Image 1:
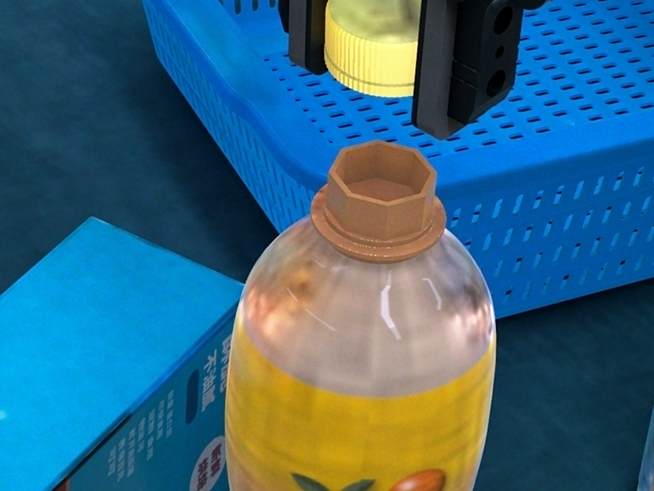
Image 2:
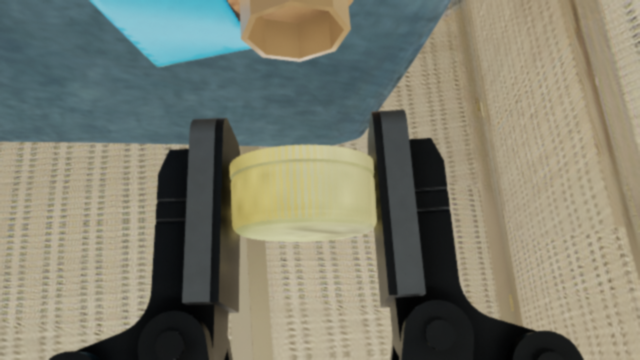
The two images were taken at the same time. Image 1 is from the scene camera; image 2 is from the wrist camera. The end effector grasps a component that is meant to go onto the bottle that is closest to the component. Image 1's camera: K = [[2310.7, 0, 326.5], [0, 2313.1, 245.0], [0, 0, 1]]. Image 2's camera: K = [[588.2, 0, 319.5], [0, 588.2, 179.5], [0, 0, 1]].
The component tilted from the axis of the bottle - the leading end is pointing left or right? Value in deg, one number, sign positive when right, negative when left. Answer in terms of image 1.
+4
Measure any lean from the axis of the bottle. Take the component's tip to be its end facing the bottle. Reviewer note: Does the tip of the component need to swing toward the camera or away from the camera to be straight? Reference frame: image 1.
The tip needs to swing 2° toward the camera.
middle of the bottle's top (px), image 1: (383, 171)
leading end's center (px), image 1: (392, 56)
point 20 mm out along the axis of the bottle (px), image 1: (389, 100)
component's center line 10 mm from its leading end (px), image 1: (393, 19)
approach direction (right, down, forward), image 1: [-0.06, 0.78, 0.62]
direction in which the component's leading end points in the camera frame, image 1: [0.01, 0.76, 0.65]
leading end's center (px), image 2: (302, 165)
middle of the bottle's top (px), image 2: (295, 34)
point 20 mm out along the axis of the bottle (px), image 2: (300, 114)
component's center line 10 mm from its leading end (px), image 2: (303, 212)
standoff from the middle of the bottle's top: 31.9 mm
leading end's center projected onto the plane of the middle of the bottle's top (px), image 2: (294, 34)
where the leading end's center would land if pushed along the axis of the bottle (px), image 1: (382, 171)
